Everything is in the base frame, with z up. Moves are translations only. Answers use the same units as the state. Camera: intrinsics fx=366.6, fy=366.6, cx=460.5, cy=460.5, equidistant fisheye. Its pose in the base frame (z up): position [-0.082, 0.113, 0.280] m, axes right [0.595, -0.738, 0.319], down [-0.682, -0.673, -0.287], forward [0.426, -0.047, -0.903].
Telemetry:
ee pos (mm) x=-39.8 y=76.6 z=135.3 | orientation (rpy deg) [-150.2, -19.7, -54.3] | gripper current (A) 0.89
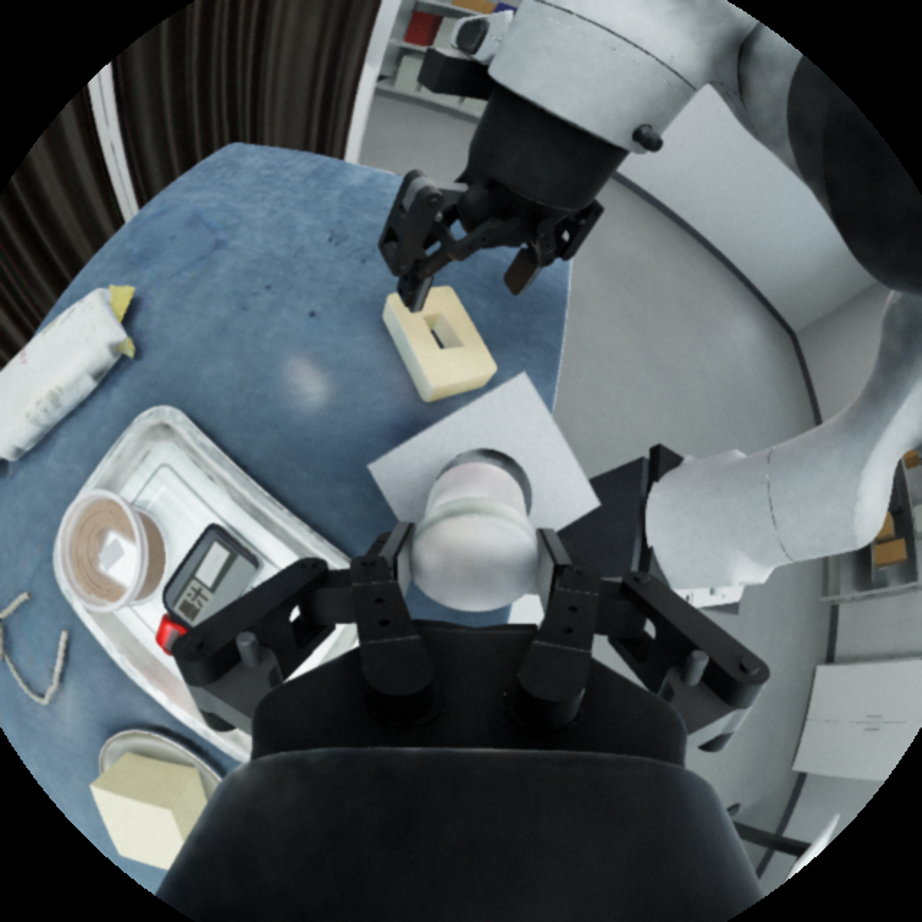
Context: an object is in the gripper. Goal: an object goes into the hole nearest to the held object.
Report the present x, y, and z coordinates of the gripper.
x=-39.8 y=76.6 z=135.3
